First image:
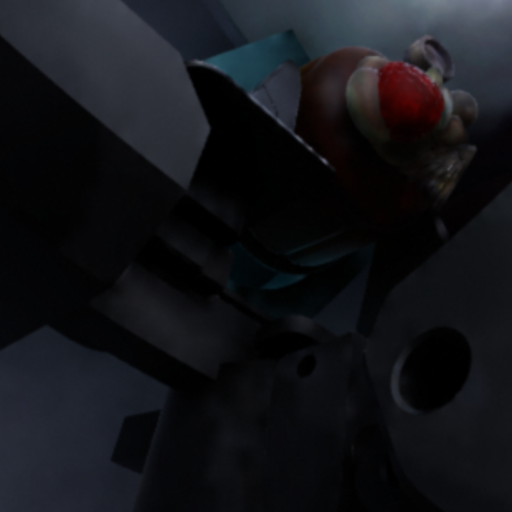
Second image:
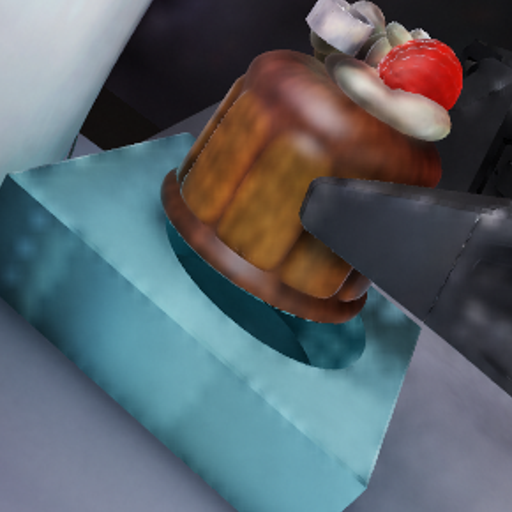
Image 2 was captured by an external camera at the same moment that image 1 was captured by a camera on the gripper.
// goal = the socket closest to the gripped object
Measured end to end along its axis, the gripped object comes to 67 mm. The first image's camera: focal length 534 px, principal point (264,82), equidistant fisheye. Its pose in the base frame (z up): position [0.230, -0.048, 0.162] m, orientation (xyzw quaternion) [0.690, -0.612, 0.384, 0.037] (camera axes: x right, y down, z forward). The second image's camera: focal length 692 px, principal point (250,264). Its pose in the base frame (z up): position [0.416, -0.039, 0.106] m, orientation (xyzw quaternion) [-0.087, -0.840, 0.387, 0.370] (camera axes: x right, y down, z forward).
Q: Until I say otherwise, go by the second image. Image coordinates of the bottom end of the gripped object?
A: (261,245)
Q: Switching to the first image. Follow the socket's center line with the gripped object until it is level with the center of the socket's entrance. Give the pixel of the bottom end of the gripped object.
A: (277,184)
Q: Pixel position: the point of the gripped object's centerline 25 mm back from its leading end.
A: (340,154)
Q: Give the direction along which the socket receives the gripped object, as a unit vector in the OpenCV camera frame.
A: [-0.58, 0.42, 0.70]
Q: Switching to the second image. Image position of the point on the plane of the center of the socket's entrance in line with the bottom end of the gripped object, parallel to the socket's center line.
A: (252,256)
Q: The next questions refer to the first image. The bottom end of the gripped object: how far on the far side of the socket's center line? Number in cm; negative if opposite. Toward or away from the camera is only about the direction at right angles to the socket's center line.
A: +0.7
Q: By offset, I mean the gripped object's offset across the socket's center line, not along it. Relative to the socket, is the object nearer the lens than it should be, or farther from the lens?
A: Farther
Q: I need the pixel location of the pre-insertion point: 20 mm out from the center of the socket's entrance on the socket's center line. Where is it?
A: (300,170)
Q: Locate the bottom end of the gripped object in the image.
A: (285,180)
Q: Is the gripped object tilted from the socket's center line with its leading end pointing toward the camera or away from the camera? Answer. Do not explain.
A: Toward
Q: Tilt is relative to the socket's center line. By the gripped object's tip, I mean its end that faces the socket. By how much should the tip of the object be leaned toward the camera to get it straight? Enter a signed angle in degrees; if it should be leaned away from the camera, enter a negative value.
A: -4°
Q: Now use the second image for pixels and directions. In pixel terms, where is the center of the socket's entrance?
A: (269,274)
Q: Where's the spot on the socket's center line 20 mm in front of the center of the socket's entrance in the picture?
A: (313,219)
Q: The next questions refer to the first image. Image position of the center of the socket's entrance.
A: (261,189)
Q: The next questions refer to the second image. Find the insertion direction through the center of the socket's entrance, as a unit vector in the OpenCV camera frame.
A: [-0.55, 0.71, 0.43]
